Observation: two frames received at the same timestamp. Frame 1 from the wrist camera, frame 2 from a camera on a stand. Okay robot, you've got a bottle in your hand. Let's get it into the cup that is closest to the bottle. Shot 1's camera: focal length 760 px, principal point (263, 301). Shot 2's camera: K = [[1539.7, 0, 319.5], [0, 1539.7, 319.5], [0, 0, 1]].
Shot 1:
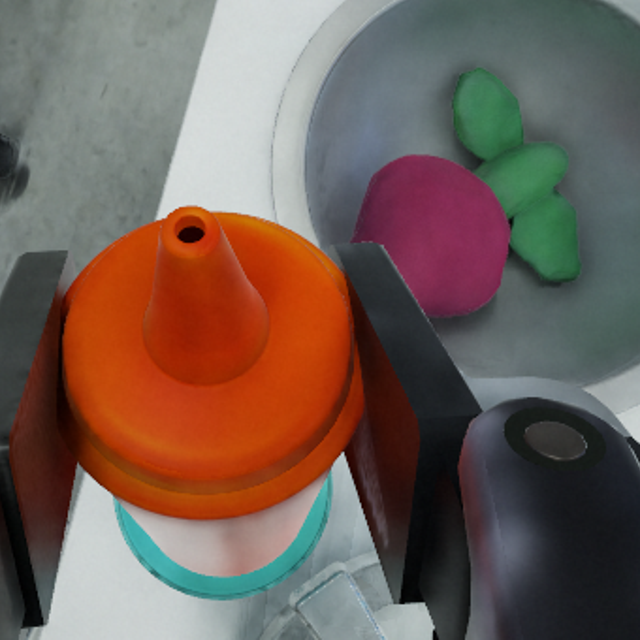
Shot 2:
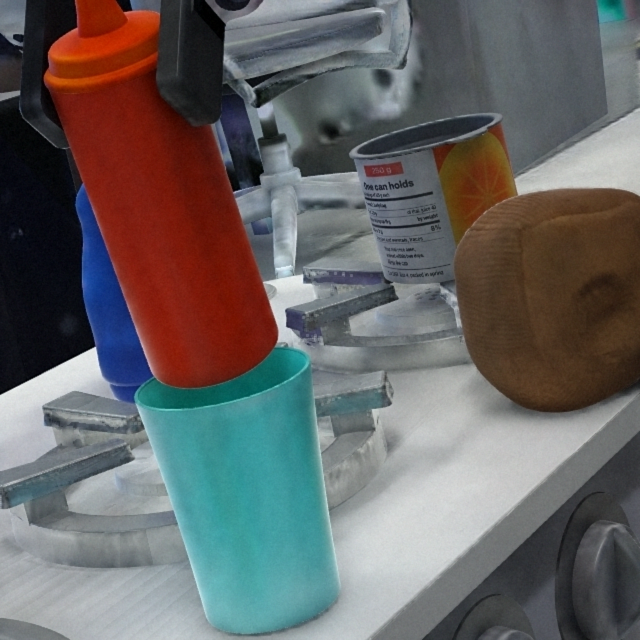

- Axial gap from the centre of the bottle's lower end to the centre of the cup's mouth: 7 mm
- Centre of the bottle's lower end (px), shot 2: (215, 351)
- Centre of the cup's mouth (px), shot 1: (223, 485)
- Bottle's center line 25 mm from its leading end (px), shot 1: (222, 464)
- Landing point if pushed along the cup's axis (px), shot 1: (224, 485)
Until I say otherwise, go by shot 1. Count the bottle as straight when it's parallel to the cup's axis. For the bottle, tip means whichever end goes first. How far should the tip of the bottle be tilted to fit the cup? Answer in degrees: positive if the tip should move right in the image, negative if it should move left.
-2°
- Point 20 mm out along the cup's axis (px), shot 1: (224, 495)
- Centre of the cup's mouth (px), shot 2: (222, 376)
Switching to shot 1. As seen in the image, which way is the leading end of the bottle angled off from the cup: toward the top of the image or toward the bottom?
bottom
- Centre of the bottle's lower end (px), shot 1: (224, 488)
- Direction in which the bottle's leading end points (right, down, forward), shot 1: [-0.03, 0.40, 0.92]
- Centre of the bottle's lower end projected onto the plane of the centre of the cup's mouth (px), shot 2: (221, 376)
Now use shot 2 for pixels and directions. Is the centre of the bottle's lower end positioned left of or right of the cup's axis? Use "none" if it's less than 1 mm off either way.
none
